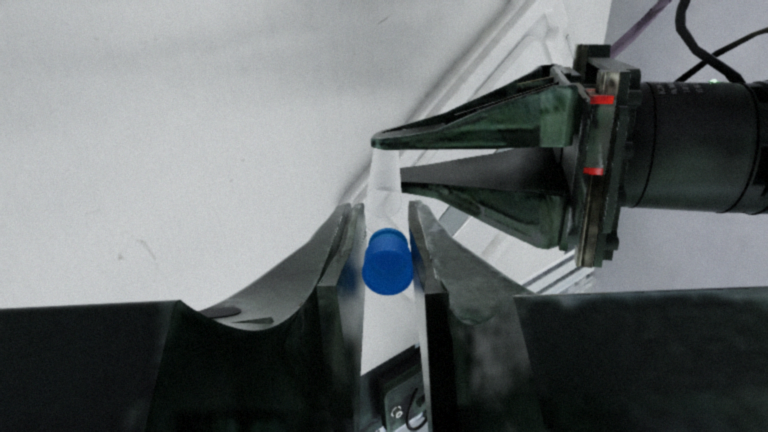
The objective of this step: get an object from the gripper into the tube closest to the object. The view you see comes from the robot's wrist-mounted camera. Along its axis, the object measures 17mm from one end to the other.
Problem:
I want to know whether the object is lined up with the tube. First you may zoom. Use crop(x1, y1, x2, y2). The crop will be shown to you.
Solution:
crop(310, 160, 440, 290)
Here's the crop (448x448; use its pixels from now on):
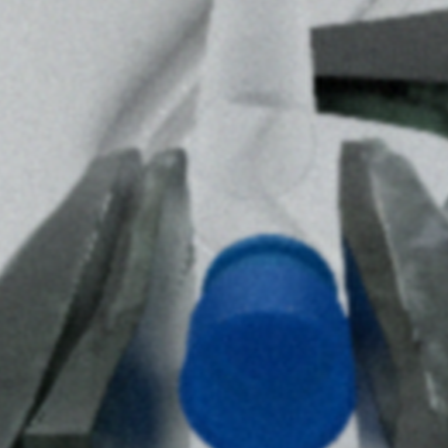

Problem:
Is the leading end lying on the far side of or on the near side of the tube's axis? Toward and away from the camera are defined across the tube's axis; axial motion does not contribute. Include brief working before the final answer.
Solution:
Leading end at (269, 288), tube at (254, 144)
Gap along the axis ≈ 28.7 mm
Pushed straight in, it lands at (271, 164)
Its miss has a component of 19.7 px to the far side
Scale that way ≈ 9.79 px/mm
Offset = 19.7 / 9.79 = 2.0 mm
=> far side

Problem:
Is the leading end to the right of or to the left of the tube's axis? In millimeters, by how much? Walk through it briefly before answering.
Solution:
Leading end at (269, 288), tube at (254, 144)
Gap along the axis ≈ 28.7 mm
Pushed straight in, it lands at (271, 164)
Its miss has a component of 17.1 px right
Scale that way ≈ 10.42 px/mm
Offset = 17.1 / 10.42 = 1.6 mm
=> right, 1.6 mm

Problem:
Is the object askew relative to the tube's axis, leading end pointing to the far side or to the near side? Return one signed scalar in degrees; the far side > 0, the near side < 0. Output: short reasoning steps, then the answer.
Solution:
If it were straight, the object would be seen about 25° from end-on
It's seen about 26° from end-on
Its rear end leans 26 - 25 = 1° to the far side, so its leading end points to the near side
=> -1

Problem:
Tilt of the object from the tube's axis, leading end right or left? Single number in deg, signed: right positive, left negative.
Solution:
0
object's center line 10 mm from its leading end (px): (268, 347)
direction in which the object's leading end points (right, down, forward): [0.01, -0.39, 0.92]
